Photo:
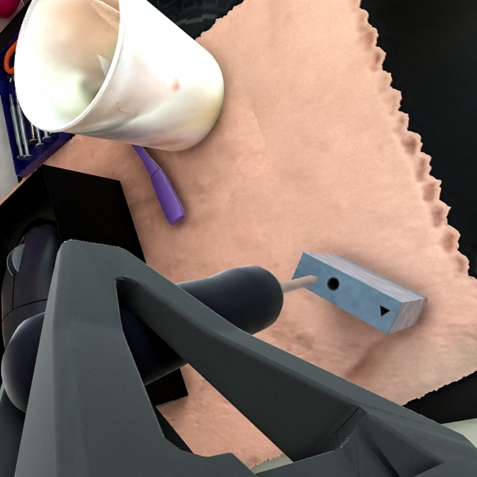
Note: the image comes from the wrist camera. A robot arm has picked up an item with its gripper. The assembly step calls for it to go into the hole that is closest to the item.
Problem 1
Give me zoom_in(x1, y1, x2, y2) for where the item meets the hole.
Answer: zoom_in(270, 230, 370, 330)
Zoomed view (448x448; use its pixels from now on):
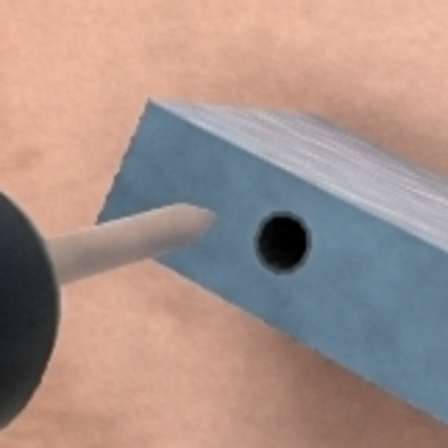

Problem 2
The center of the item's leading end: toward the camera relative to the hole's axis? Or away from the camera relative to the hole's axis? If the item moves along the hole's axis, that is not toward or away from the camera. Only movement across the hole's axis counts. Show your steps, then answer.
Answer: Leading end at [210, 216], hole at [282, 242]
Gap along the axis ≈ 13.5 mm
Pushed straight in, it lands at [267, 215]
Its miss has a component of 14.1 px away from the camera
Scale that way ≈ 9.3 px/mm
Offset = 14.1 / 9.3 = 1.5 mm
So: Away

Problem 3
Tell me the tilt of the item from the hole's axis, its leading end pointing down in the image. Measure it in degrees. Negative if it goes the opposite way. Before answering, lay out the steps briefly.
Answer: Leading end at [210, 216]
30 mm back along its center line: [86, 257]
If it were straight, that would be at [58, 218]
The difference has a component of 40.0 px down in the image
At about 12.02 px/mm, that's 40.0 / 12.02 = 3.3 mm
Its tail end leans asin(3.3 / 30) = 6° that way, so its leading end points up in the image
So: -6

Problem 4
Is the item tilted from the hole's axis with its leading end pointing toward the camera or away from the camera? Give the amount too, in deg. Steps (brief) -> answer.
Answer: If it were straight, the item would be seen about 25° from end-on
It's seen about 21° from end-on
Its tail end leans 25 - 21 = 4° toward the camera, so its leading end points away from the camera
So: 4° away

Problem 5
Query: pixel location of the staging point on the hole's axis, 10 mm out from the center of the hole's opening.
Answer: [241, 244]

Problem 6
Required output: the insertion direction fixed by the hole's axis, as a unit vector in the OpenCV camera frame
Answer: [0.56, 0.06, 0.82]

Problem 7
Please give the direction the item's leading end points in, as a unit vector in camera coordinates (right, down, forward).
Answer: [0.49, -0.04, 0.87]
